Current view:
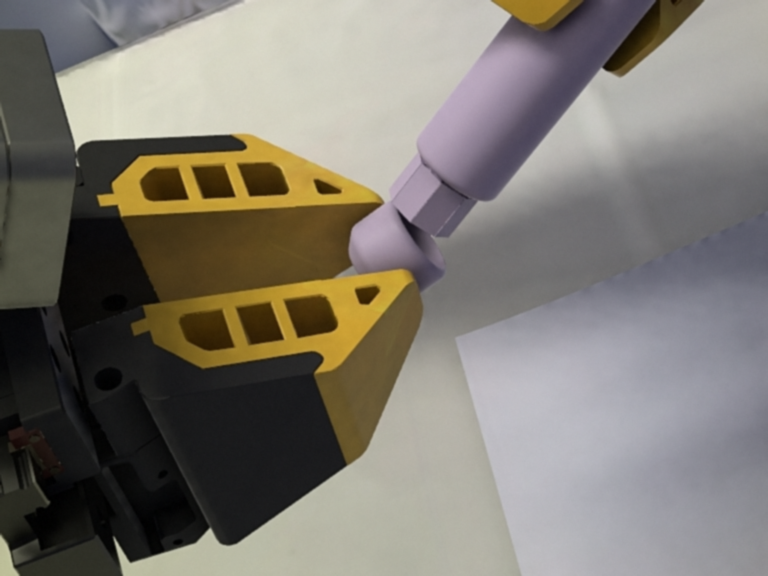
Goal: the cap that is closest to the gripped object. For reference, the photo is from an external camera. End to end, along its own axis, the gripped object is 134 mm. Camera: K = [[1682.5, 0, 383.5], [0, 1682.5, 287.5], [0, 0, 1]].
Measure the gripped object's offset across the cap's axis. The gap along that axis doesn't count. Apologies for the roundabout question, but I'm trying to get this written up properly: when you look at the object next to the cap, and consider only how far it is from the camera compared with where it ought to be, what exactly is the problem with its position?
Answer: It's too close to the camera
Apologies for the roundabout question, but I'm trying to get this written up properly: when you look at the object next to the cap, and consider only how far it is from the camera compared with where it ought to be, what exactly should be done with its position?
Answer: Move it farther from the camera
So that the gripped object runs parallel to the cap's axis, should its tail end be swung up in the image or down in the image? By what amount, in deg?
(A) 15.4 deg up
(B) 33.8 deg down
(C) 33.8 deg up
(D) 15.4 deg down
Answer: D
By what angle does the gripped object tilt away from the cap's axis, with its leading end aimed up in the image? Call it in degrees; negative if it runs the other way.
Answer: -15.4
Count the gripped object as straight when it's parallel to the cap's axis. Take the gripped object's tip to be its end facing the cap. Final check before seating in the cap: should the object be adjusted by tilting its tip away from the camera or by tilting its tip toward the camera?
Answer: It should be adjusted by tilting its tip 7.4° toward the camera.
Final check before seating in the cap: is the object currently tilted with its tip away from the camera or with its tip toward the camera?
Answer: It is tilted with its tip 7.4° away from the camera.
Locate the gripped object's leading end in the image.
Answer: (418, 213)
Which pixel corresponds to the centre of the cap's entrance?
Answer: (420, 236)
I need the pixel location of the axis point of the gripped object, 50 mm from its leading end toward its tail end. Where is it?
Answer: (559, 35)
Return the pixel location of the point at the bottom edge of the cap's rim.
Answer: (444, 269)
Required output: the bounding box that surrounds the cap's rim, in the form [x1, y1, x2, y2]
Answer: [396, 203, 444, 269]
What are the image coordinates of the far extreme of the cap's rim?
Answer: (427, 231)
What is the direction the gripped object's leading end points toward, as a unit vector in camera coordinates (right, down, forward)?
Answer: [-0.58, 0.73, 0.36]
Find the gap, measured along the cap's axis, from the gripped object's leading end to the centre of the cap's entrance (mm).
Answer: 5 mm
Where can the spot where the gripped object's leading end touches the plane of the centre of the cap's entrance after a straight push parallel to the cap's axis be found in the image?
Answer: (400, 226)
